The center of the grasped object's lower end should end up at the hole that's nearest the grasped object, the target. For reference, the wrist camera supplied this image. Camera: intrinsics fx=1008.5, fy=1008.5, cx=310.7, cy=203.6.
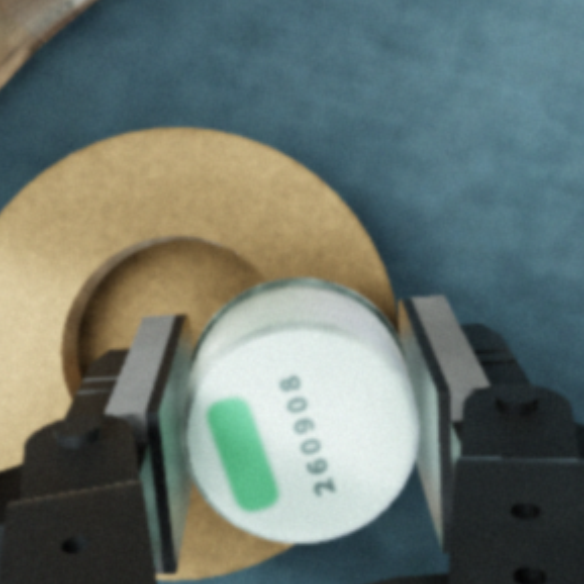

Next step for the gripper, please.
Tilt the grasped object's rear end 17° toward the top of the picture, pivoting on its leading end. Shift the grasped object 19.8 mm to the left and 4.5 mm toward the top of the picture. Then guide it straight in.

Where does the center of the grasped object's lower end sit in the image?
[298, 381]

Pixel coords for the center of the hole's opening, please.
[175, 349]

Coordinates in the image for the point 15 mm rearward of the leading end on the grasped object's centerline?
[300, 422]

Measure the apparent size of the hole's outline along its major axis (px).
231

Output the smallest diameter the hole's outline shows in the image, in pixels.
226

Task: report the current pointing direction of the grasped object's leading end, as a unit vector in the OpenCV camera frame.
[-0.02, -0.21, 0.98]

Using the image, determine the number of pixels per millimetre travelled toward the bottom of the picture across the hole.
6.3

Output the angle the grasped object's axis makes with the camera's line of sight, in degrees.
22

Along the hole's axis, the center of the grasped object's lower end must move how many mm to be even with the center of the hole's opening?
Can't tell exactly from nearly end-on: roughly 0 to 9 mm. A look from the side would help.

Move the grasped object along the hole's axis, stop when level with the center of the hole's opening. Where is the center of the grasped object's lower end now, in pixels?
[298, 378]
